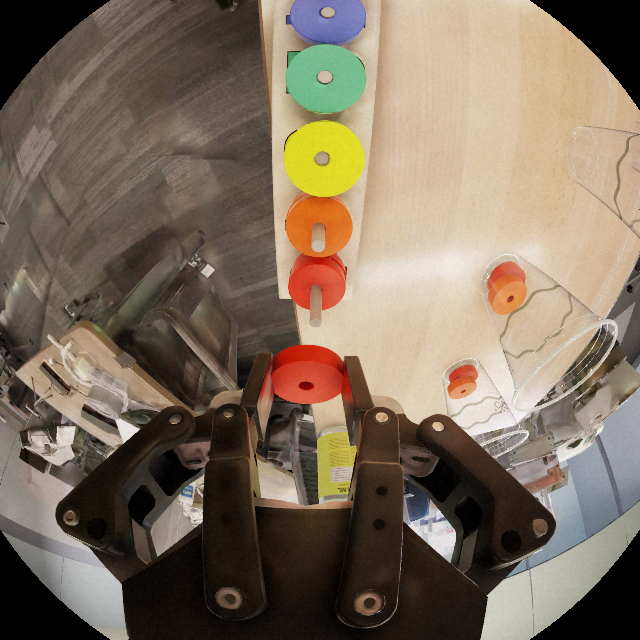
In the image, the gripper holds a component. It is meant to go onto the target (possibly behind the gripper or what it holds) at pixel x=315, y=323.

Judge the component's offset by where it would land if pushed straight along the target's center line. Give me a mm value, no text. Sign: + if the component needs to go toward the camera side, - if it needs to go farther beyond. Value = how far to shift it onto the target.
8.3
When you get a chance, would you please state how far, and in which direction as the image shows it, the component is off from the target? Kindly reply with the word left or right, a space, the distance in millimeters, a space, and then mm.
left 3.8 mm
